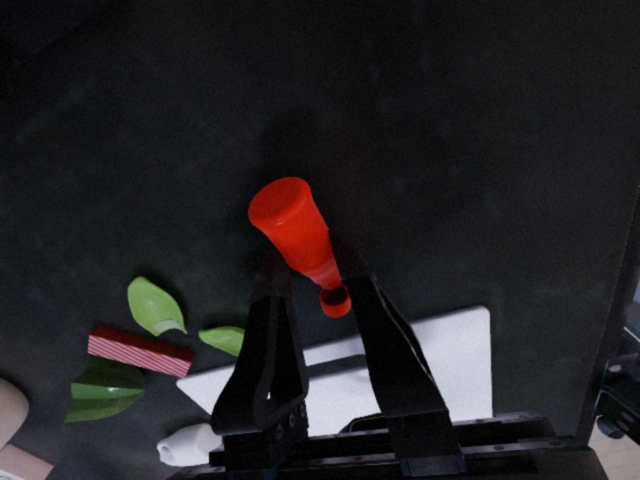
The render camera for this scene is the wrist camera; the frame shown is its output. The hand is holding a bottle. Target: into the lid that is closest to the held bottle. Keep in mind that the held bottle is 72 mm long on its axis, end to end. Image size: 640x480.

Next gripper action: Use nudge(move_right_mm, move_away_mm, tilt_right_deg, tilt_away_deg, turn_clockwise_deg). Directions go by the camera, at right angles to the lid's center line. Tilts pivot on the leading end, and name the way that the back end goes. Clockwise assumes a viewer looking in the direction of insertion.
nudge(0.5, -1.5, 14, 9, 0)
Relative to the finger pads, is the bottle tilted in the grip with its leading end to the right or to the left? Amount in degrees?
0.8 deg left
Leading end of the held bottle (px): (330, 279)
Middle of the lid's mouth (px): (334, 294)
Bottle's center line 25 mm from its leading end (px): (315, 256)
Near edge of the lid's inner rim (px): (336, 305)
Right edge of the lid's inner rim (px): (347, 292)
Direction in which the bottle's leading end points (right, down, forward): [0.37, 0.61, 0.70]
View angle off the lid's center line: 40.4 deg
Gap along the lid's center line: 13.3 mm
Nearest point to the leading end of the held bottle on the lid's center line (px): (331, 280)
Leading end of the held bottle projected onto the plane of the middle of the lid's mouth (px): (333, 292)
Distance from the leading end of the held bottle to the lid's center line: 1.6 mm
